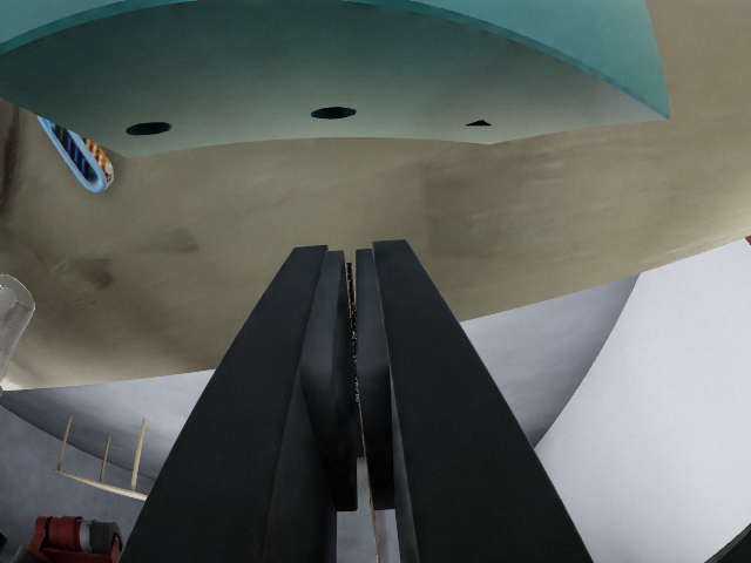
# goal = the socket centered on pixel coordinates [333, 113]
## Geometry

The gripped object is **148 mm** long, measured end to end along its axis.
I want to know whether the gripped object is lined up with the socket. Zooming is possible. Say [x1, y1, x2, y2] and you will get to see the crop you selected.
[220, 90, 510, 380]
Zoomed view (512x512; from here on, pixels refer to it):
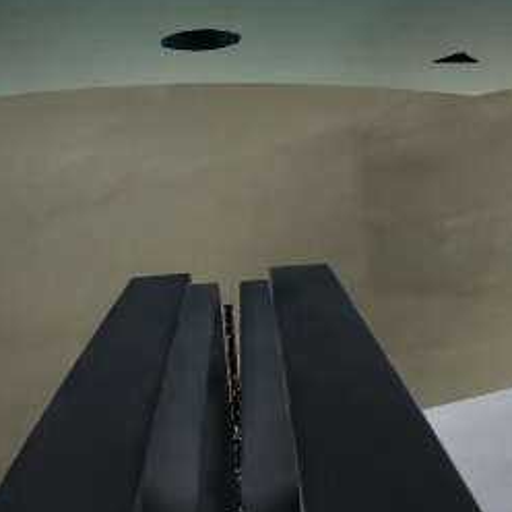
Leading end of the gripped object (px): (228,303)
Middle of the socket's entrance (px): (200,40)
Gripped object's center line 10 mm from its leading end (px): (235,389)
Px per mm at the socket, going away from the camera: 2.9
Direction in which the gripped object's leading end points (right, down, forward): [-0.07, -0.98, -0.18]
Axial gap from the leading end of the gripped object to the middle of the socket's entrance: 26.3 mm
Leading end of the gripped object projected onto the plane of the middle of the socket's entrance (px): (212,68)
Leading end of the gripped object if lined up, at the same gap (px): (220,325)
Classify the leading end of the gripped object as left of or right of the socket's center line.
Right
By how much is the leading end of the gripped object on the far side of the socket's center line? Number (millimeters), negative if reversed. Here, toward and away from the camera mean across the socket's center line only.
11.8
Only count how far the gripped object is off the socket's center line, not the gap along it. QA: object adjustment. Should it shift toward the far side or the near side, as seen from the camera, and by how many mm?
Near side, 11.8 mm
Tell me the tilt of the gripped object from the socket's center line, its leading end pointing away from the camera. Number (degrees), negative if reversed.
3
